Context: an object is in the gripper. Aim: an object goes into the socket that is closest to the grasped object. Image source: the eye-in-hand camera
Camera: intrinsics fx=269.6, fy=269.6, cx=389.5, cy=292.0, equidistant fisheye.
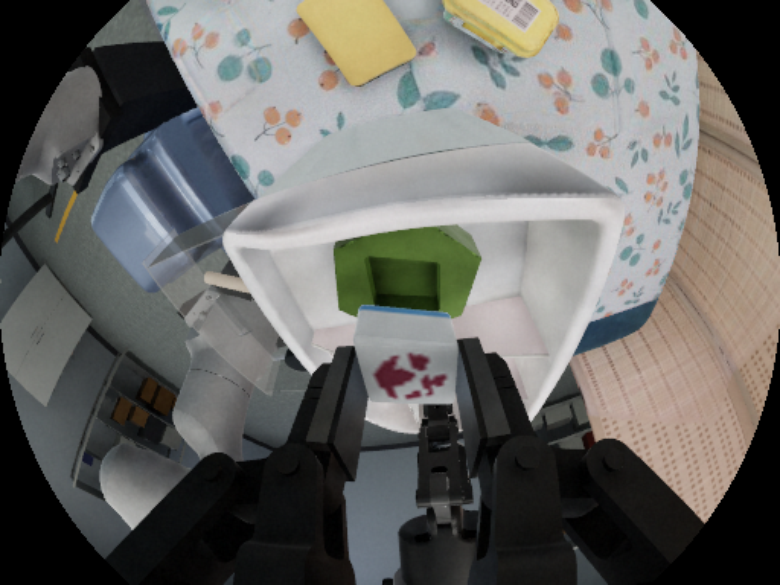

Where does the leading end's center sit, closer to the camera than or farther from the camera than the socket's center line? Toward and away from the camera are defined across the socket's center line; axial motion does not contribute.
Closer
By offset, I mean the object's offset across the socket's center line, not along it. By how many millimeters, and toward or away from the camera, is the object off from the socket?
3.2 mm toward the camera.
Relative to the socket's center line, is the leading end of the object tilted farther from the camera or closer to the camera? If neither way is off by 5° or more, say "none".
Farther
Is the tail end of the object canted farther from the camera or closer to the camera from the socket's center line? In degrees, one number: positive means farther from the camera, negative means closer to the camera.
-12
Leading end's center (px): (408, 339)
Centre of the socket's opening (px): (405, 286)
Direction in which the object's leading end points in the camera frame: [0.02, -0.52, 0.86]
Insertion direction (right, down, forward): [0.00, -0.68, 0.73]
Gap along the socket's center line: 32.3 mm
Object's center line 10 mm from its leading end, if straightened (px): (409, 362)
